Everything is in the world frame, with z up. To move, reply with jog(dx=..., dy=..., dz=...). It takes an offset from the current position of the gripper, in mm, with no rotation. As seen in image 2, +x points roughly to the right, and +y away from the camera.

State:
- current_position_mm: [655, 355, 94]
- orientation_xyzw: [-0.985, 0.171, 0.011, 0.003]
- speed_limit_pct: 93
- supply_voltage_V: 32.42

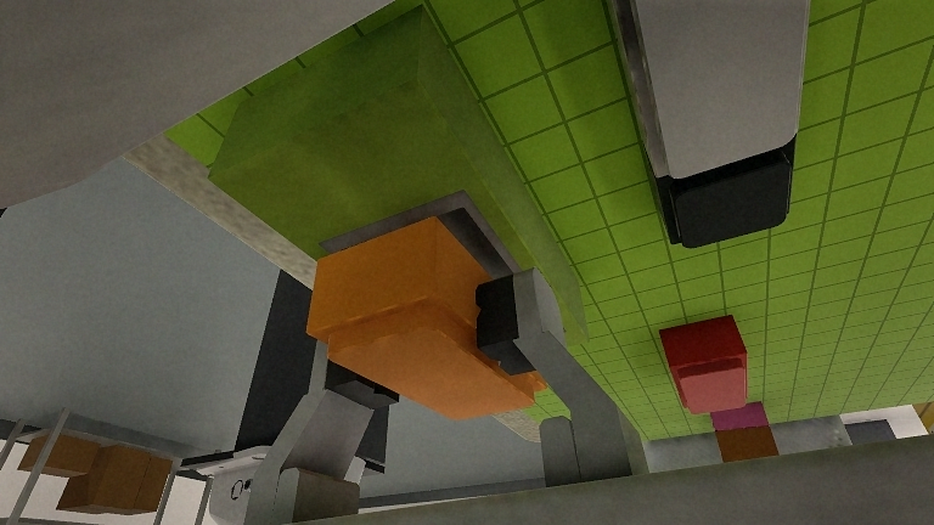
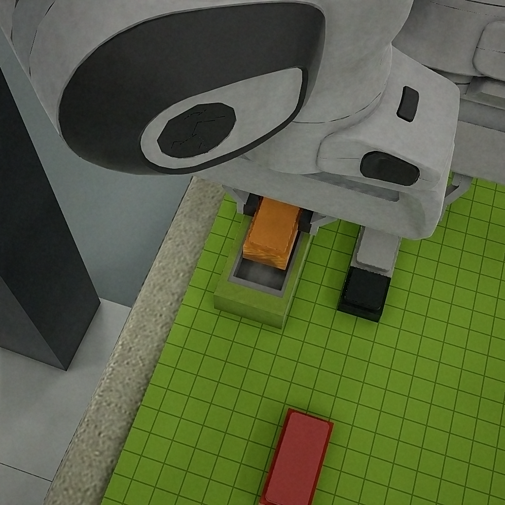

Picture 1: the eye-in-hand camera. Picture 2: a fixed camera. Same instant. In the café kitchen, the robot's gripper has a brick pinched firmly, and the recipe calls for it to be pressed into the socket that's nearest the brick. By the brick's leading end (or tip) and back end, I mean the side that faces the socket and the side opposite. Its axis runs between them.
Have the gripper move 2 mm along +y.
jog(dx=0, dy=2, dz=0)
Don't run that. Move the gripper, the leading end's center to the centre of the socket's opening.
jog(dx=-4, dy=-10, dz=-8)
